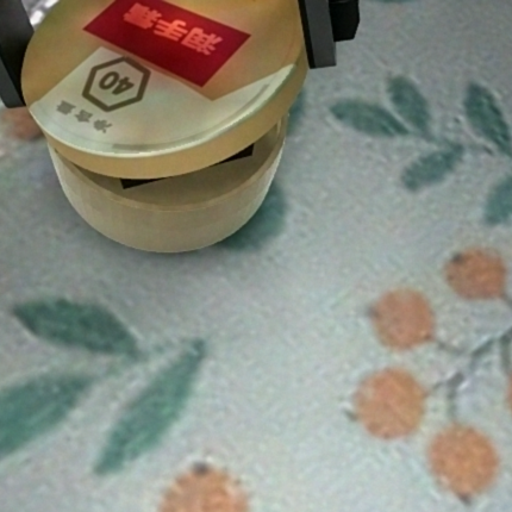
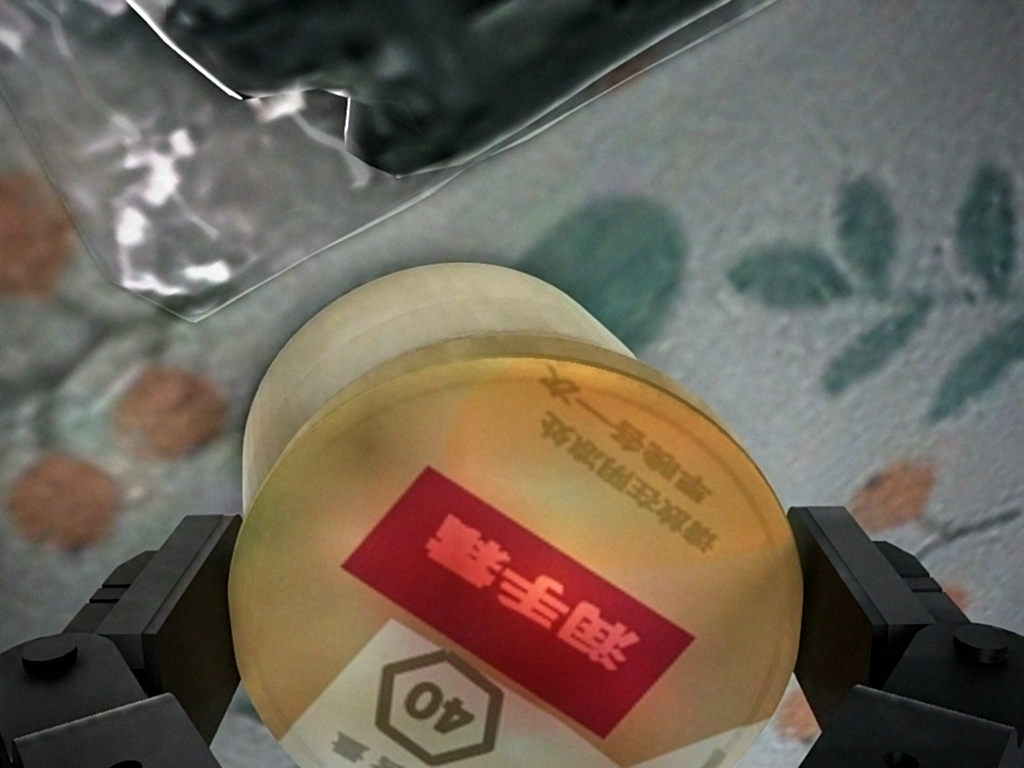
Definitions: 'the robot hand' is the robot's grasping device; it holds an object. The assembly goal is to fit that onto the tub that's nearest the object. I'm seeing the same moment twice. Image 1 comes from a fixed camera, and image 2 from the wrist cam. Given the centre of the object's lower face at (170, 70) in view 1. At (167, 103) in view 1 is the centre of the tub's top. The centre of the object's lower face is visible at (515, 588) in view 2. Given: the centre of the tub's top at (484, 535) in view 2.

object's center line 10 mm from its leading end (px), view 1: (160, 40)
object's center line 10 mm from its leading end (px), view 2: (515, 629)
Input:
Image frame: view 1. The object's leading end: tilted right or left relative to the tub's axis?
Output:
right
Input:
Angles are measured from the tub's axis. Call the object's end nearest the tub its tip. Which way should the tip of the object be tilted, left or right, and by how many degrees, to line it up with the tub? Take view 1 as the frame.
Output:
Left, 17 degrees
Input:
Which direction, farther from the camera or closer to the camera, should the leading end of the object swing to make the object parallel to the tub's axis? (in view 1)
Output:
farther
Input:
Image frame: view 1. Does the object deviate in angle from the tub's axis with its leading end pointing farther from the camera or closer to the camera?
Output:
closer
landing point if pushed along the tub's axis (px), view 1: (170, 101)
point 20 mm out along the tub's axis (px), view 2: (525, 625)
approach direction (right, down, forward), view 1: [-0.12, 0.36, 0.93]
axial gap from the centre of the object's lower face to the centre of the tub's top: 1.3 cm
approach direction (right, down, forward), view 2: [-0.29, -0.48, 0.83]
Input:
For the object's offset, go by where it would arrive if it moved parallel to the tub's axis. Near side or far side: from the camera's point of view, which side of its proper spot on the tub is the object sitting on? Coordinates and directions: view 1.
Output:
Far side
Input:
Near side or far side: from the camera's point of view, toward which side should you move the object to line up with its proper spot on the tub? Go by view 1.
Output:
Near side
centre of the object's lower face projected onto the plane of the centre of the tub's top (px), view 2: (489, 531)
